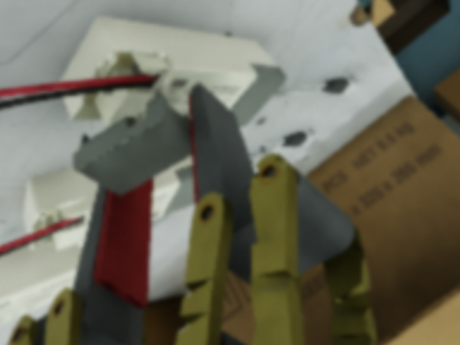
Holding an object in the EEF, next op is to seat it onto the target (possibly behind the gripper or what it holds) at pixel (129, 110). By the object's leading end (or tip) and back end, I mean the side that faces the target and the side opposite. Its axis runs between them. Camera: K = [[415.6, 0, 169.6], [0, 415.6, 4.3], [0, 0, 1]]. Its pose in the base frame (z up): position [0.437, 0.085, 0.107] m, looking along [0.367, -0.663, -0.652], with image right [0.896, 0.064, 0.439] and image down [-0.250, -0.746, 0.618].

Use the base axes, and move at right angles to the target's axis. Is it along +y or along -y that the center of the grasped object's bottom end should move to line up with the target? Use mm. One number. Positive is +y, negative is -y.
-2.5

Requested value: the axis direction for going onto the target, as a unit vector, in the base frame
[0.00, 0.00, -1.00]

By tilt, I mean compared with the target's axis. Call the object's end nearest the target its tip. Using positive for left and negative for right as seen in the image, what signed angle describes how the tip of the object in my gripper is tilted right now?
-13°

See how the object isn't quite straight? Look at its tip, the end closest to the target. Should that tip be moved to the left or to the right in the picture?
Left

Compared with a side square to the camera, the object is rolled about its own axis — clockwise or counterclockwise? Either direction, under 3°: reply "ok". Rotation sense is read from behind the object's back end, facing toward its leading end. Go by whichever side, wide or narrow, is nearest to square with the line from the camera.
counterclockwise

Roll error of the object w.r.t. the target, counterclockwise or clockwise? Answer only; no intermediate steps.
clockwise

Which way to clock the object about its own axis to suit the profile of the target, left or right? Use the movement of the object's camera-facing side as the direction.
left

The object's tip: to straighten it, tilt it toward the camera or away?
Toward, by 11°.

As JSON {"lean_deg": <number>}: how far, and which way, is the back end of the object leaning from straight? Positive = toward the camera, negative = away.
{"lean_deg": 11}

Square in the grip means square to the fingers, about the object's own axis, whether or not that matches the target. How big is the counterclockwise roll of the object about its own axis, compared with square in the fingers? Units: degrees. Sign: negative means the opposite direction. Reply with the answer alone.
-8

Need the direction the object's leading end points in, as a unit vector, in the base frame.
[0.27, -0.12, -0.96]

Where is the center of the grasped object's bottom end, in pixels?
[136, 123]

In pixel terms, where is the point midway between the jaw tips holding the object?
[169, 137]

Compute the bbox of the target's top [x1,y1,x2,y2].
[104, 93, 153, 127]

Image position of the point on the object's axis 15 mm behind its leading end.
[140, 157]

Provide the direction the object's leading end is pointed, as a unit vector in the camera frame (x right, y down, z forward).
[-0.18, -0.57, 0.80]

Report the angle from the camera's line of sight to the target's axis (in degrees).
59°

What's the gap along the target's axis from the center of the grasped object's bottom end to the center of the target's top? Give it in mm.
8.2 mm

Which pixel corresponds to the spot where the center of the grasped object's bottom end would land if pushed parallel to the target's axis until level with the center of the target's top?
[128, 107]

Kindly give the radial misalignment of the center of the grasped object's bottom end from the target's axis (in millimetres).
2.5 mm
